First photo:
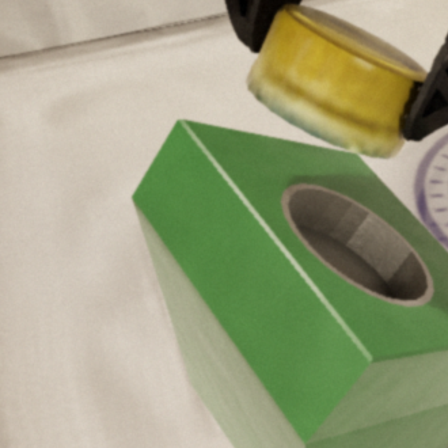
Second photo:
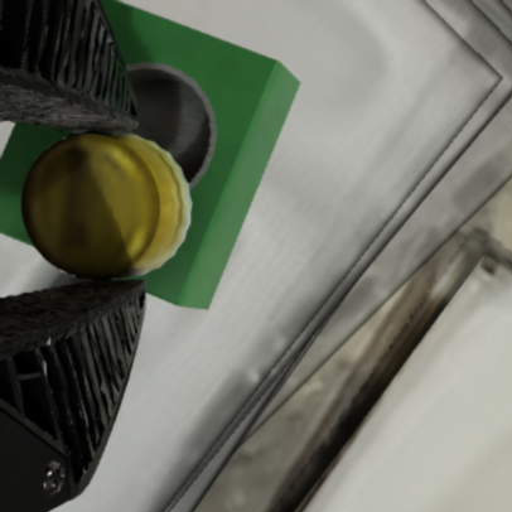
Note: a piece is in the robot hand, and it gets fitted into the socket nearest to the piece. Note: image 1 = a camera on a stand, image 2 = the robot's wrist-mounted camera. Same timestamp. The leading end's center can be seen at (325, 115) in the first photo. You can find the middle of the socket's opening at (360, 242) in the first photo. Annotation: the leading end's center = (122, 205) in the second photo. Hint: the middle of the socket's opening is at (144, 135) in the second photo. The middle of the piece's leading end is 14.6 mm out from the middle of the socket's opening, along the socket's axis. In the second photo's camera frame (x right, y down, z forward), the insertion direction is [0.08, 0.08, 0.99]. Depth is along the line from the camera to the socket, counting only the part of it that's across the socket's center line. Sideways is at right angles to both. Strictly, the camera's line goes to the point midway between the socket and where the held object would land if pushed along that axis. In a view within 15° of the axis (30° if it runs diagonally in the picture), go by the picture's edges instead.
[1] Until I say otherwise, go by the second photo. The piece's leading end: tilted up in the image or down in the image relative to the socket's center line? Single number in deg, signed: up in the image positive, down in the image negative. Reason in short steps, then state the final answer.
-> Leading end at (122, 205)
10 mm back along its center line: (99, 206)
If it were straight, that would be at (98, 198)
The difference has a component of 7.3 px down in the image
At about 5.37 px/mm, that's 7.3 / 5.37 = 1.4 mm
Its back end leans asin(1.4 / 10) = 8° that way, so its leading end points up in the image
So: 8
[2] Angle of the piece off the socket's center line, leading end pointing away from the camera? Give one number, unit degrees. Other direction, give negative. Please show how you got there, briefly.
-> Leading end at (122, 205)
10 mm back along its center line: (99, 206)
If it were straight, that would be at (98, 198)
The difference has a component of 3.1 px toward the camera
At about 5.1 px/mm, that's 3.1 / 5.1 = 0.6 mm
Its back end leans asin(0.6 / 10) = 3° that way, so its leading end points away from the camera
So: 3
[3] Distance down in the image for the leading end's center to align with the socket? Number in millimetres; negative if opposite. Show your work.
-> Leading end at (122, 205), socket at (144, 135)
Gap along the axis ≈ 14.6 mm
Pushed straight in, it lands at (152, 215)
Its miss has a component of 70.9 px down in the image
Scale that way ≈ 4.73 px/mm
Offset = 70.9 / 4.73 = 15.0 mm
So: -15.0
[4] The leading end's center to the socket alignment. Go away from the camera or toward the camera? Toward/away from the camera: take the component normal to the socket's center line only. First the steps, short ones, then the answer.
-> The second photo: leading end at (122, 205), socket at (144, 135)
The first photo: leading end at (325, 115), socket at (360, 242)
Let g be the gap along the axis, d the offset away from the second photo's camera, and s the offset downward in the second photo
s ≈ 15.0 mm
In the second photo it looks -2.4 mm out along the axis: 0.44 g + 0.9 d - 0.07 s = -2.4
In the first photo it looks 13.5 mm out along the axis: 0.92 g + 0.34 d + 0.2 s = 13.5
Solving: g = 14.6 mm, d = -8.6 mm
So: Away
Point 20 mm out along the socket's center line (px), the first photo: (426, 153)
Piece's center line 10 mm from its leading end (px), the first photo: (350, 62)
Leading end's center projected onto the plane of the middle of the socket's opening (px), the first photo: (280, 182)
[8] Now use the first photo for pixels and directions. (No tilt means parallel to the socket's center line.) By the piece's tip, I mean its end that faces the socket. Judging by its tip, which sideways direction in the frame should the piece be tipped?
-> Left
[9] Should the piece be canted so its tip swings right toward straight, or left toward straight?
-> Left
